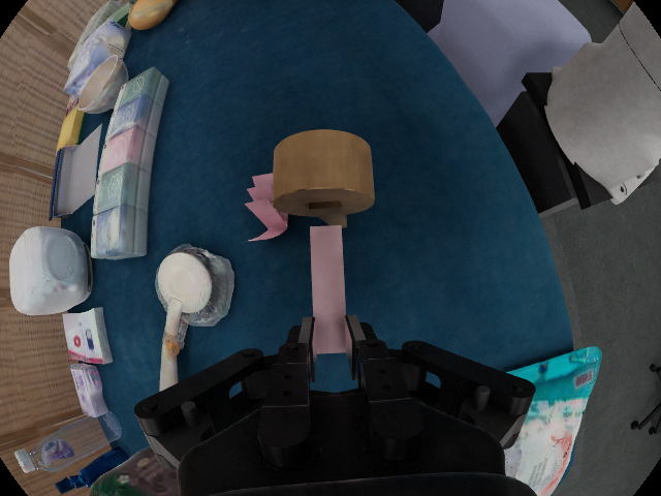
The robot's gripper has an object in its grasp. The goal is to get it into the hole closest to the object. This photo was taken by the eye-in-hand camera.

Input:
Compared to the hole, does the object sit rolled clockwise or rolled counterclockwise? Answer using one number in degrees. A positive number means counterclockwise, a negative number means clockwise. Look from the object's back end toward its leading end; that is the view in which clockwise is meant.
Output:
-9.7
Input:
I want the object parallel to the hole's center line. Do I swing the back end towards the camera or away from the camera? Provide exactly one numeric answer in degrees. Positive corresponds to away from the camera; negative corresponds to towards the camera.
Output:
4.1
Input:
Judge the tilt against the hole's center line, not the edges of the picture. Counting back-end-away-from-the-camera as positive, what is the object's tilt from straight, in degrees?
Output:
-4.1 degrees
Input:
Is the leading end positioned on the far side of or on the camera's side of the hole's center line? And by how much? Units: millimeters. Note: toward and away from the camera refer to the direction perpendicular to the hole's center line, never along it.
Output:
Hard to tell from this view: somewhere between 6.0 mm to the camera's side and 4.0 mm to the far side. A closer look or another angle would help.
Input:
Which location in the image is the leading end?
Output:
[325, 228]
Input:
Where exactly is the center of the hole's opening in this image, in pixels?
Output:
[323, 205]
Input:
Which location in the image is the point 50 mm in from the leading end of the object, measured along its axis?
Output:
[329, 310]
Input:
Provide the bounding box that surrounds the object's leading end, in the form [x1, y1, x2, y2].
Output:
[309, 225, 341, 231]
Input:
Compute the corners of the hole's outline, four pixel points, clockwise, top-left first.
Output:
[303, 203], [339, 200], [342, 206], [308, 209]
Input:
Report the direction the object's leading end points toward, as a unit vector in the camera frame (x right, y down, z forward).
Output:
[-0.05, -0.98, 0.19]
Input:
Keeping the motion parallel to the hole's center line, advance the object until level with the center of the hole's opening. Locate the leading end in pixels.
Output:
[325, 206]
